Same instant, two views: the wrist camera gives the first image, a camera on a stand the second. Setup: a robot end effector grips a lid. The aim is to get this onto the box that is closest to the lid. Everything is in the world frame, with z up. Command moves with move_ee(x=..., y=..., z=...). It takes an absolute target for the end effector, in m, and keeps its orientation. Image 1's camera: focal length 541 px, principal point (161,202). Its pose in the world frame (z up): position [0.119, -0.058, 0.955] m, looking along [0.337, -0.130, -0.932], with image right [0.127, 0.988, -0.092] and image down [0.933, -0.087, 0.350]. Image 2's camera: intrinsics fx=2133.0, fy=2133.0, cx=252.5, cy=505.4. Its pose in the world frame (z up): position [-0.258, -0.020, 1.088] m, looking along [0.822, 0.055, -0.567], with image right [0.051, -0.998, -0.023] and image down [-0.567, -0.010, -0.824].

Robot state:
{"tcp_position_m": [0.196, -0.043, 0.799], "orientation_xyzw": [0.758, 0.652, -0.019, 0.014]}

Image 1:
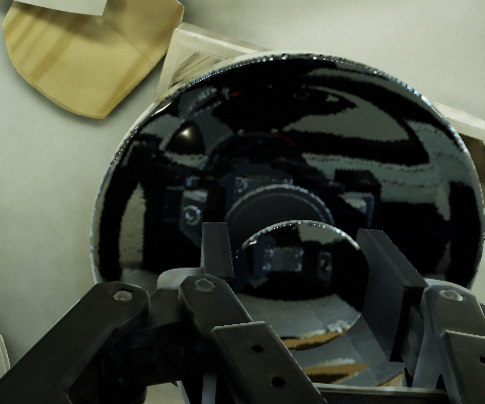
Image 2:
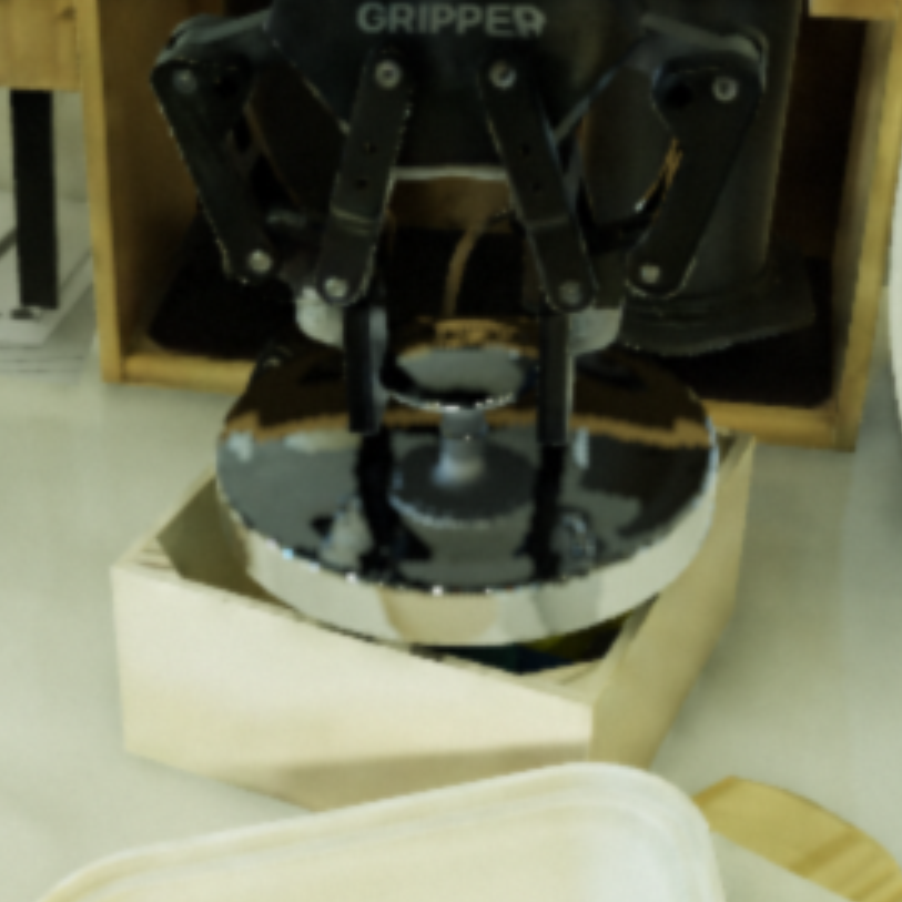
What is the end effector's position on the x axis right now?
0.196 m

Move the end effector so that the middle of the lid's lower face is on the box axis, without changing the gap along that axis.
move_ee(x=0.209, y=-0.039, z=0.799)

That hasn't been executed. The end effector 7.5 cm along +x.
move_ee(x=0.271, y=-0.043, z=0.799)
